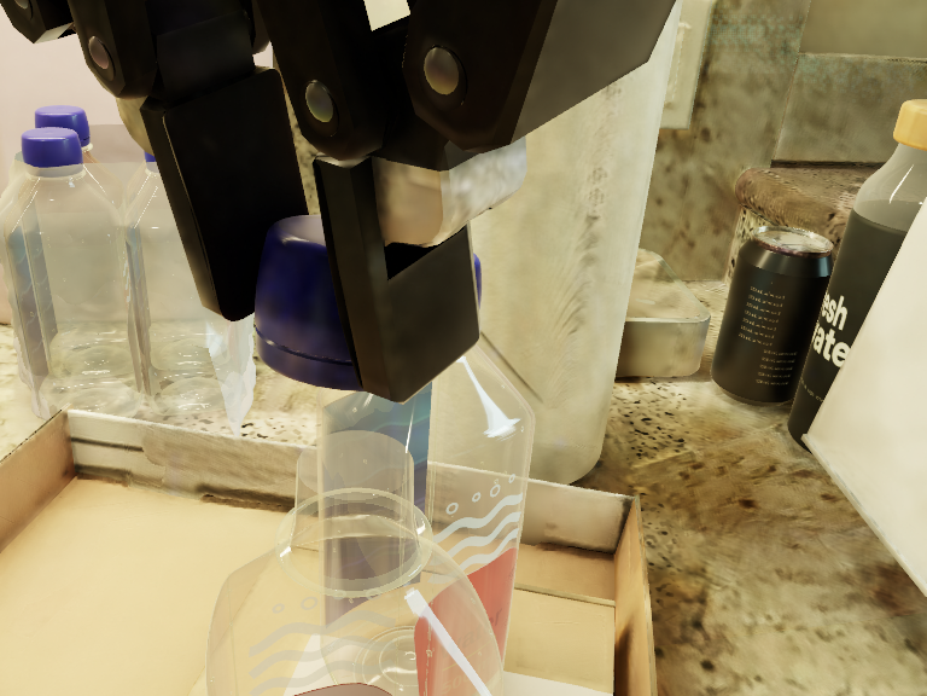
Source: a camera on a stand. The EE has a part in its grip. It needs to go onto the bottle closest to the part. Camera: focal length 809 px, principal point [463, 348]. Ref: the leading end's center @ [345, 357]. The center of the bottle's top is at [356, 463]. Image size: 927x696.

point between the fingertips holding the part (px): [332, 331]
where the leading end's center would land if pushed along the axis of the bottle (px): [344, 486]
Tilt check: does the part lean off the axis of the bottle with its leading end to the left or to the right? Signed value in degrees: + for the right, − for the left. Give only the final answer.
-6
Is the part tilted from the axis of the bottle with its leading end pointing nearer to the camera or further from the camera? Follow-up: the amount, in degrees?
nearer, 8°
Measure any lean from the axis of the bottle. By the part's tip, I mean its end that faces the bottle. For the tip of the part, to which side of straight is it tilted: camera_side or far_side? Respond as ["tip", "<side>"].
["tip", "camera_side"]
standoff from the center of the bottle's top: 27 mm
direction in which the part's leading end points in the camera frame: [-0.15, 0.93, 0.32]
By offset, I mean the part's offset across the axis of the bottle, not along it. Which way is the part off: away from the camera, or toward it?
toward
